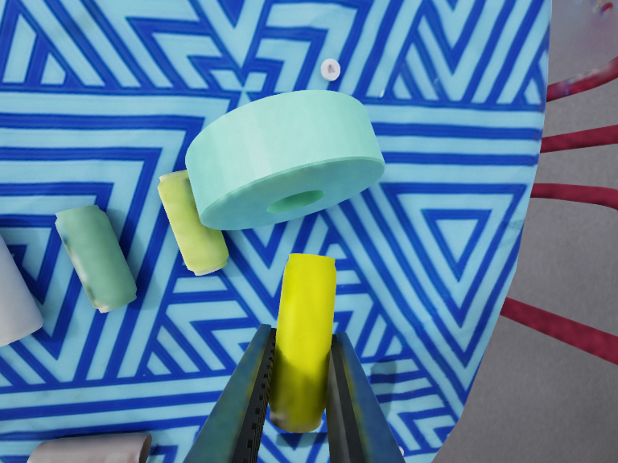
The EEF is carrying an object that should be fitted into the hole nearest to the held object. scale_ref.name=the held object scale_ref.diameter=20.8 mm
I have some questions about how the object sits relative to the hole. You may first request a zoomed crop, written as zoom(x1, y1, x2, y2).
zoom(110, 83, 490, 463)
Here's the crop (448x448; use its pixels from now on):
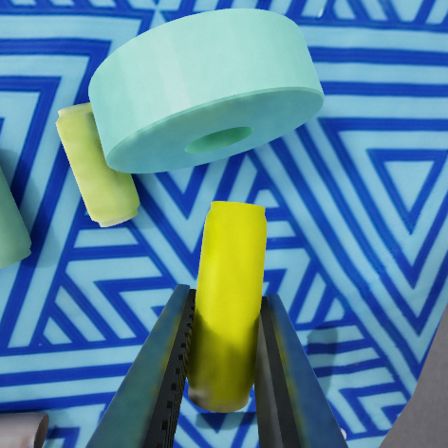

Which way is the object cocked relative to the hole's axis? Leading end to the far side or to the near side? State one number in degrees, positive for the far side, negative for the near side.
+5

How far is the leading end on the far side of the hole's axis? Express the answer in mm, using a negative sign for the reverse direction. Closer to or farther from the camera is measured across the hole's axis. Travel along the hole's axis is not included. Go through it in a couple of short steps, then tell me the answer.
Leading end at (238, 205), hole at (219, 140)
Gap along the axis ≈ 23.5 mm
Pushed straight in, it lands at (218, 139)
Its miss has a component of 1.3 px to the near side
Scale that way ≈ 0.67 px/mm
Offset = 1.3 / 0.67 = 1.9 mm
So: -1.9

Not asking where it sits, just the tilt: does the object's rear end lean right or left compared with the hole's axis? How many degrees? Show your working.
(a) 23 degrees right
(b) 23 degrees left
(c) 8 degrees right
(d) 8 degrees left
Leading end at (238, 205)
50 mm back along its center line: (221, 368)
If it were straight, that would be at (284, 355)
The difference has a component of 62.8 px left
At about 3.22 px/mm, that's 62.8 / 3.22 = 19.5 mm
Its rear end leans asin(19.5 / 50) = 23° that way, so its leading end points right
So: b
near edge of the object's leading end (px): (238, 202)
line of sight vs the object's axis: 84 degrees
